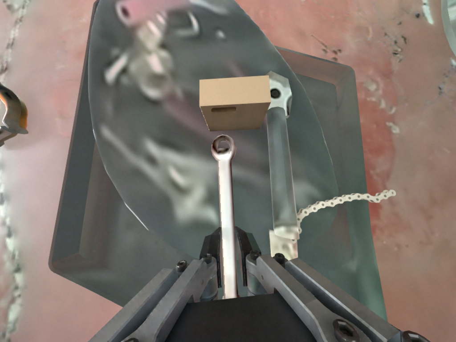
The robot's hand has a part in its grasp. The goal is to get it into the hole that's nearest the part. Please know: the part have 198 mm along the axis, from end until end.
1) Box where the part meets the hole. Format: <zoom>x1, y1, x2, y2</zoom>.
<zoom>170, 60, 330, 220</zoom>
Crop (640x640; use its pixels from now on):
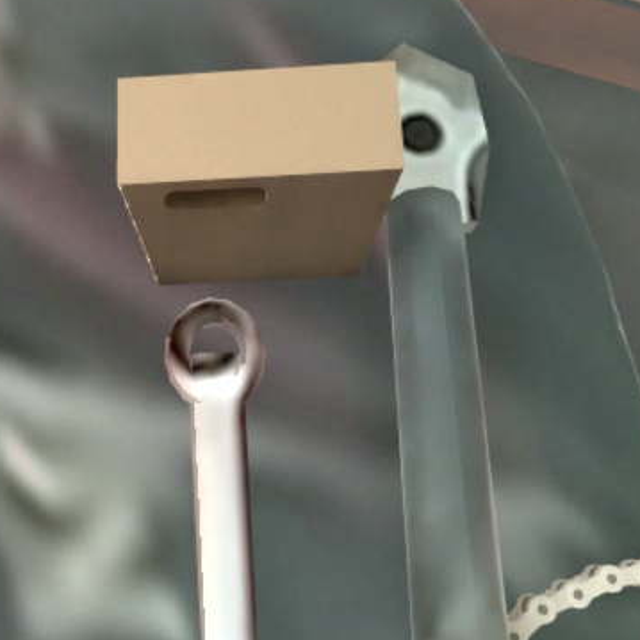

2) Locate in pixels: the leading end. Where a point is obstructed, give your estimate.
[211, 297]

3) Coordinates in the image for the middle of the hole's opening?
[215, 198]

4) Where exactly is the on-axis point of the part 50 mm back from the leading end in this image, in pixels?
[220, 489]

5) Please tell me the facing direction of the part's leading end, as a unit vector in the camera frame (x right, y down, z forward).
[-0.05, -1.00, 0.01]

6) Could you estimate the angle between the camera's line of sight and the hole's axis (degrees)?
56.0°

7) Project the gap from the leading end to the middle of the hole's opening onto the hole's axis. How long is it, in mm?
25.9 mm

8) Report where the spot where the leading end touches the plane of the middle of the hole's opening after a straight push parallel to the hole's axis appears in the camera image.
[208, 207]

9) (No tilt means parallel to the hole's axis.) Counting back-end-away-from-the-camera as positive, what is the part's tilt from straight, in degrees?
8.5 degrees

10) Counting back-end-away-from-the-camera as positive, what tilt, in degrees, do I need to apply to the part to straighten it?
-8.5 degrees

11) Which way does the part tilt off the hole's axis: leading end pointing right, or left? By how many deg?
left, 1.2°

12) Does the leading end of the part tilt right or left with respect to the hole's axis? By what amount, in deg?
left, 1.2°

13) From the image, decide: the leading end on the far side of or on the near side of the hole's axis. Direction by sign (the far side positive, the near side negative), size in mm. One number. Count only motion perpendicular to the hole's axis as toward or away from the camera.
+3.6

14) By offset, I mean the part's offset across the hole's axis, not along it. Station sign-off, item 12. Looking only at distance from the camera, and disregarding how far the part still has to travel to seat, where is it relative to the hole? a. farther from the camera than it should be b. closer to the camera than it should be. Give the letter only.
a
